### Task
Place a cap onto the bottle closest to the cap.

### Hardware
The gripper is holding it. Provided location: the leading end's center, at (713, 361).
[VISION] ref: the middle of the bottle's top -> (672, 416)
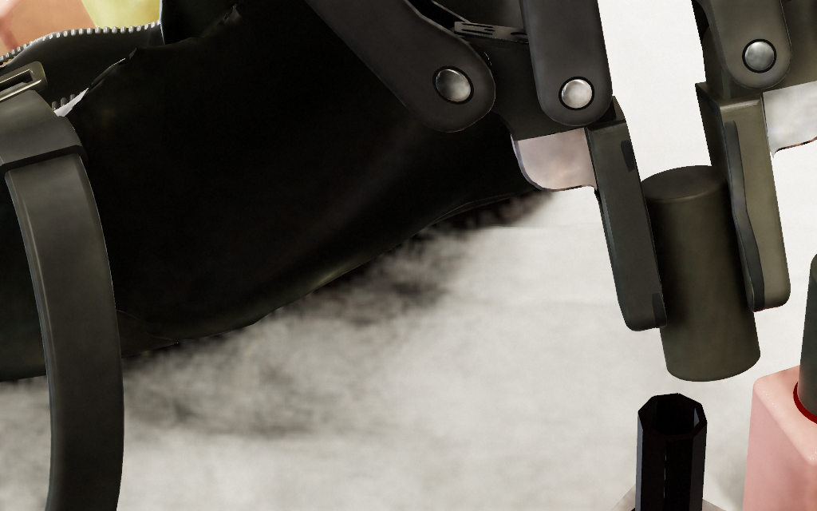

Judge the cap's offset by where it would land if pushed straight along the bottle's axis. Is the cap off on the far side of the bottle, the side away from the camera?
Yes

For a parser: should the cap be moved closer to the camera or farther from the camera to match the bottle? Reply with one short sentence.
It should be moved closer to the camera.

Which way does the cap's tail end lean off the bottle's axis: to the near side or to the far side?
Far side

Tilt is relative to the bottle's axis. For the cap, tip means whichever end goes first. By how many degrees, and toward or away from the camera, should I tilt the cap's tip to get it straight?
18 degrees, away from the camera.

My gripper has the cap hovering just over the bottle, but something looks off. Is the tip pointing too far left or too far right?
Too far right.

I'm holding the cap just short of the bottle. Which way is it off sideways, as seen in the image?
Right.

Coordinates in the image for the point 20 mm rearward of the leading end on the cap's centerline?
(695, 259)

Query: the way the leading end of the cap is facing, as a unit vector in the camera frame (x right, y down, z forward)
[0.22, 0.92, 0.34]

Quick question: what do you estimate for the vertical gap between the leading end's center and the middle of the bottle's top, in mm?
12

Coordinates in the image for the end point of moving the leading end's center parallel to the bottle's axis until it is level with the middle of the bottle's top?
(710, 407)

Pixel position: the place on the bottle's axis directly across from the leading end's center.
(674, 370)

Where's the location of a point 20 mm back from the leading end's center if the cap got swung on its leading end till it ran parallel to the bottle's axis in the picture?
(718, 277)
